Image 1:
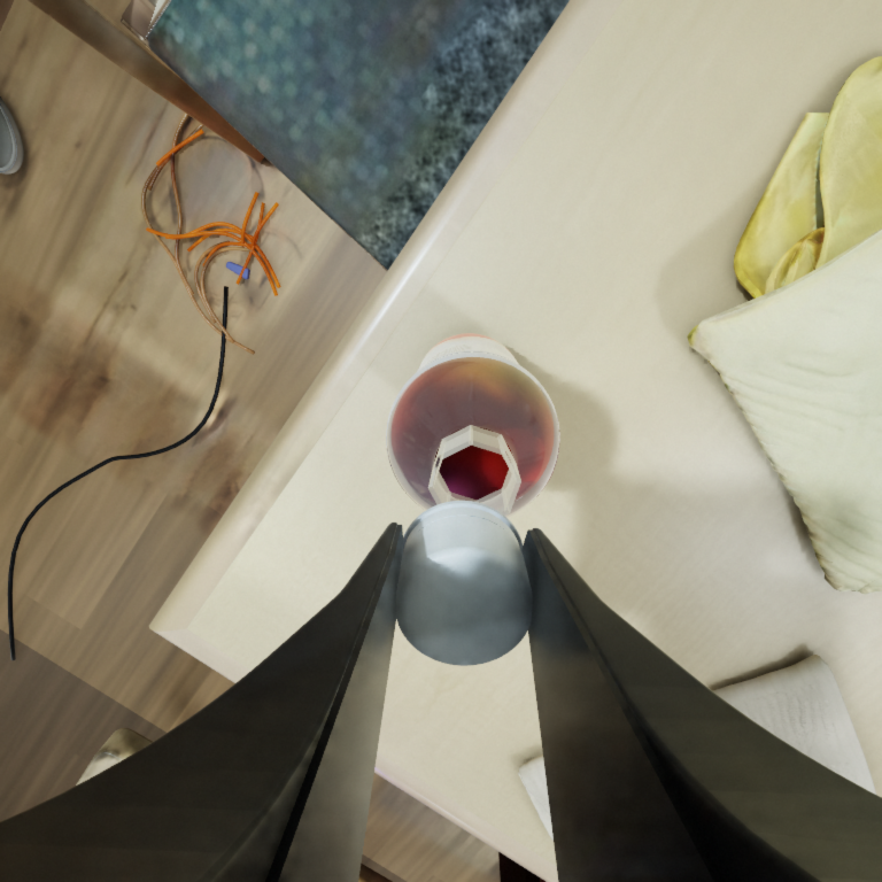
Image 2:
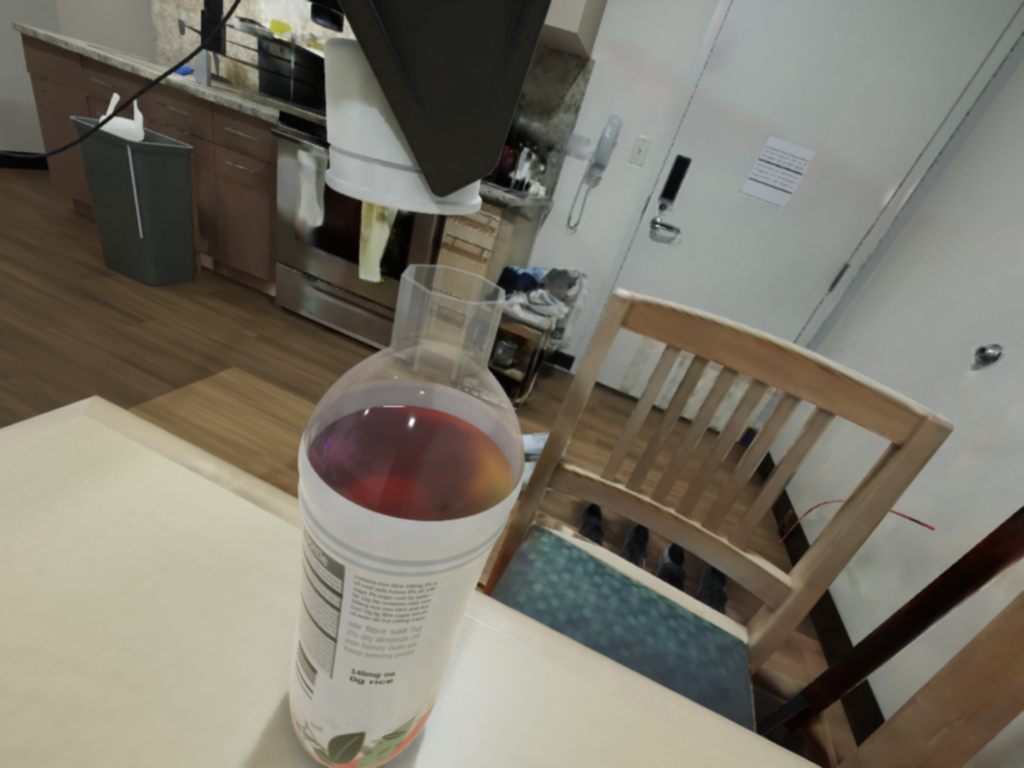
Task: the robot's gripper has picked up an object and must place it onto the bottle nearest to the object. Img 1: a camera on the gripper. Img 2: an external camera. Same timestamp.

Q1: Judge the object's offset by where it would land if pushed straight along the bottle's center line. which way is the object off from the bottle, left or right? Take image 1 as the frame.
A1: left
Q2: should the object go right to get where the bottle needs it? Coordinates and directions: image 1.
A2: yes
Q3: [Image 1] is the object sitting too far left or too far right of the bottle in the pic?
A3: too far left
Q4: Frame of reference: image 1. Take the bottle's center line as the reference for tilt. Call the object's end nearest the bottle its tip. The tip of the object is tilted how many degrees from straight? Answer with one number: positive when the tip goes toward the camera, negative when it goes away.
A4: +5.8°
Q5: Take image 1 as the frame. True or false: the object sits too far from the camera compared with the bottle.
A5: True
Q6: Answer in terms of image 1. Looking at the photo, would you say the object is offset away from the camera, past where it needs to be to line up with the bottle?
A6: Yes
